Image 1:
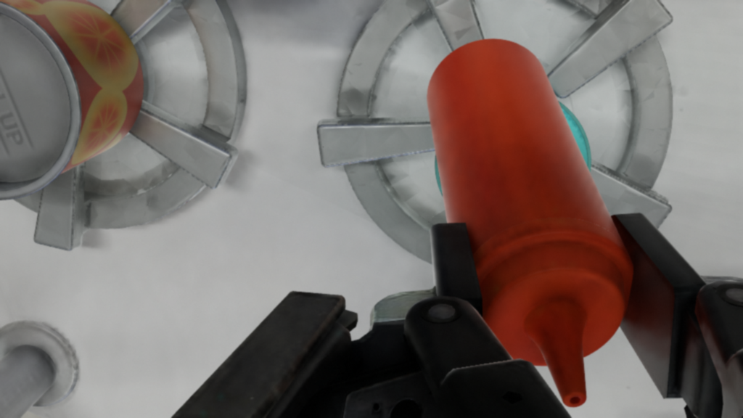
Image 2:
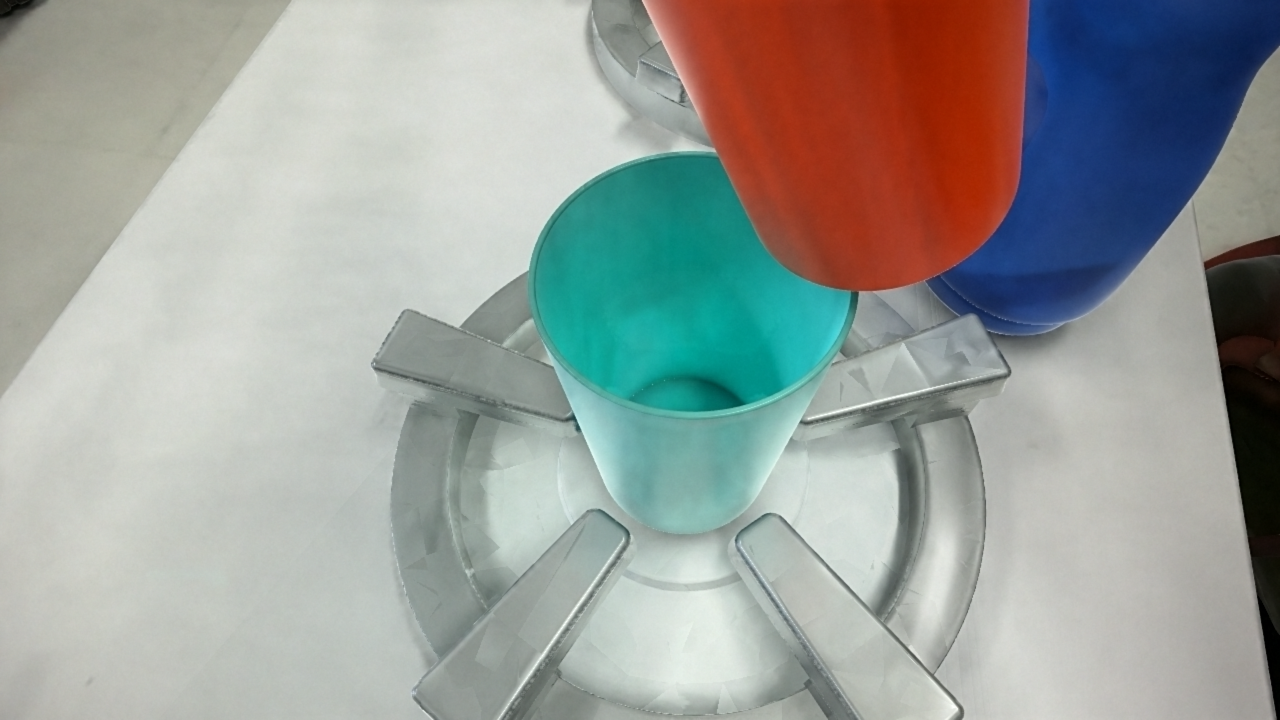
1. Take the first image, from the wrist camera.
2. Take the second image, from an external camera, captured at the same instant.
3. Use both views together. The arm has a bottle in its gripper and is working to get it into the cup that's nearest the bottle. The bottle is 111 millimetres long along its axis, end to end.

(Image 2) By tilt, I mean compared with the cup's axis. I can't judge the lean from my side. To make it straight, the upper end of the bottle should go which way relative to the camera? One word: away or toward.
away
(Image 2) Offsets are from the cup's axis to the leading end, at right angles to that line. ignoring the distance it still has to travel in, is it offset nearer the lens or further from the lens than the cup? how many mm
further from the lens, 11.5 mm
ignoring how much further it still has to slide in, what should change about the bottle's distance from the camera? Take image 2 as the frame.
make it closer
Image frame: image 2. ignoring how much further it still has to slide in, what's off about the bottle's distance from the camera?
it's too far
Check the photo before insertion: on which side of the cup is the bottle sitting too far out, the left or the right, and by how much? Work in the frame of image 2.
The right, 22.5 mm
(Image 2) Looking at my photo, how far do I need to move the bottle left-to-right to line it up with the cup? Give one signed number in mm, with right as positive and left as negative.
-22.5 mm
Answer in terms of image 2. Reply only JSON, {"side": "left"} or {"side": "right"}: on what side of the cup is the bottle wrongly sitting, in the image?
{"side": "right"}
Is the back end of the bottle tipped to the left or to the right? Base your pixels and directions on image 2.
left
